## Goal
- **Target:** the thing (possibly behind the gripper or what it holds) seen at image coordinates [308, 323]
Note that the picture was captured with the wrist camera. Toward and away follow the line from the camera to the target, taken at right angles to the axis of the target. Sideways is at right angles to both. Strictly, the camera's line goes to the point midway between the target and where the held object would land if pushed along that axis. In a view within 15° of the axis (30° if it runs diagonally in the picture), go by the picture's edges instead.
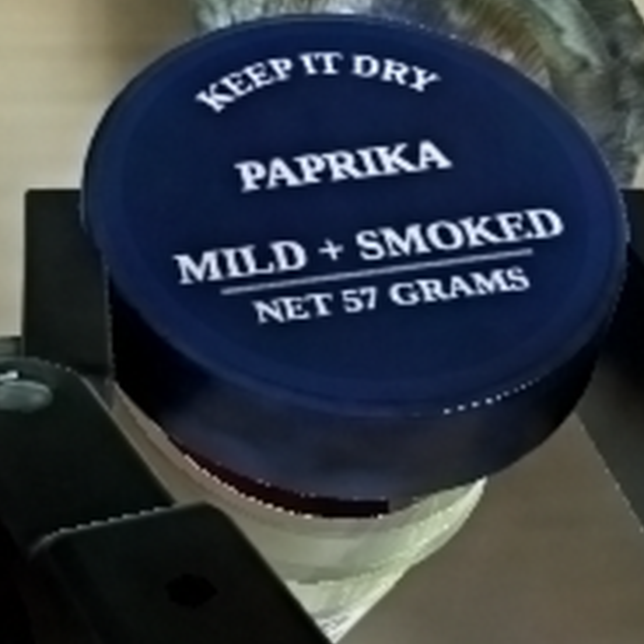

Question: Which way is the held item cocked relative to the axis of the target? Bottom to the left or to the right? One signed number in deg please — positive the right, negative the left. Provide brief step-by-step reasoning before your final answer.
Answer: Bottom at (335,276)
10 mm back along its center line: (349,208)
If it were straight, that would be at (373,220)
The difference has a component of 26.9 px to the left
At about 10.88 px/mm, that's 26.9 / 10.88 = 2.5 mm
Its top leans asin(2.5 / 10) = 14° that way, so its bottom points to the right
Final answer: 14
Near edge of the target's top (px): (196,488)
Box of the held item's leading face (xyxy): [78, 94, 600, 500]
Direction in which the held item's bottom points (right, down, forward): [-0.01, 0.69, 0.72]
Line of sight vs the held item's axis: 40°
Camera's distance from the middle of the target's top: 17.3 cm
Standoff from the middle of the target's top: 7.7 mm
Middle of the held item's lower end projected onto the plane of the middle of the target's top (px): (309,315)
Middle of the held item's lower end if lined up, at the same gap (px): (334,284)
